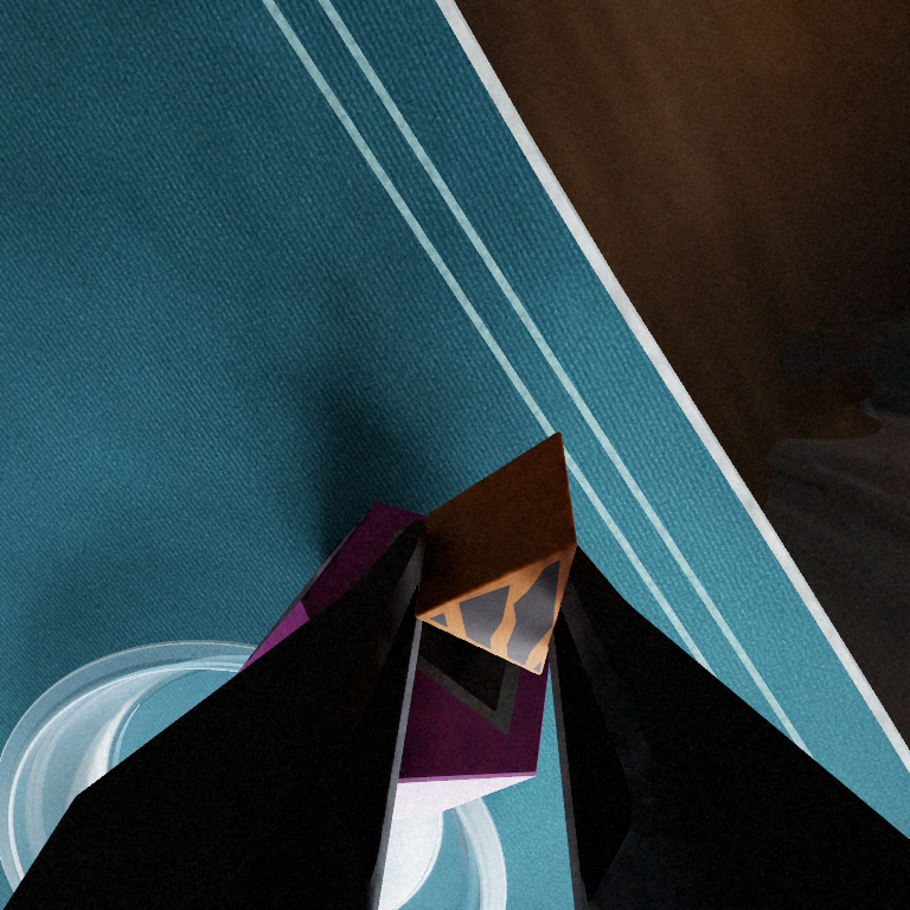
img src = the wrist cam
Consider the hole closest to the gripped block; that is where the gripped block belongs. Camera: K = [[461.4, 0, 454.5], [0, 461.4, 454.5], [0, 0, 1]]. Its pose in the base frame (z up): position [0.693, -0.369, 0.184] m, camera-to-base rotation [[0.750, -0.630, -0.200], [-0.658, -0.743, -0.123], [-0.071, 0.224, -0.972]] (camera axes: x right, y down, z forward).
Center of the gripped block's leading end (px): (482, 594)
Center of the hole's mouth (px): (448, 622)
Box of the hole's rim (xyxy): [367, 545, 513, 712]
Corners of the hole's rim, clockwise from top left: (407, 545), (513, 627), (495, 712), (367, 615)
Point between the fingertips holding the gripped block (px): (486, 542)
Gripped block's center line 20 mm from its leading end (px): (545, 567)
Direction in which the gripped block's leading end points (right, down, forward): [-0.69, 0.48, 0.55]
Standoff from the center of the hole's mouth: 20 mm
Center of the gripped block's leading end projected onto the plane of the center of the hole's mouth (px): (438, 627)

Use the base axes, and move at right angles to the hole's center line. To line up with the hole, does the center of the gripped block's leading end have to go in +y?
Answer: No

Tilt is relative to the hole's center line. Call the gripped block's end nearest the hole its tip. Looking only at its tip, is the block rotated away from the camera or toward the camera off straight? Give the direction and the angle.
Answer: Toward the camera, 2°

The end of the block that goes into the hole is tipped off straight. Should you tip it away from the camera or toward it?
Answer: away

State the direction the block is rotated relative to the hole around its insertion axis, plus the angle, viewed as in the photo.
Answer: counterclockwise, 20°

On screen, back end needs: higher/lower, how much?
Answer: Higher, 10°

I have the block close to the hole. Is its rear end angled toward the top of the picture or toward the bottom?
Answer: Bottom

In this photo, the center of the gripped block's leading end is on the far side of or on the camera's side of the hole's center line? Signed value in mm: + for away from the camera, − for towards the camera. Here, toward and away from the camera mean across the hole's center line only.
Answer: -4

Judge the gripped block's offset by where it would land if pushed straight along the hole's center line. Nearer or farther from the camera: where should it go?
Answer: farther

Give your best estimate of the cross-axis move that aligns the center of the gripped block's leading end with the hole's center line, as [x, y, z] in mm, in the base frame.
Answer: [1.5, -1.9, -3.3]

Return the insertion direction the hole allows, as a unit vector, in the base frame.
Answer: [-0.93, -0.15, -0.34]

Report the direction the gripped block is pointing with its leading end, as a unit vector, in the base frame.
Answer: [-0.93, 0.03, -0.38]
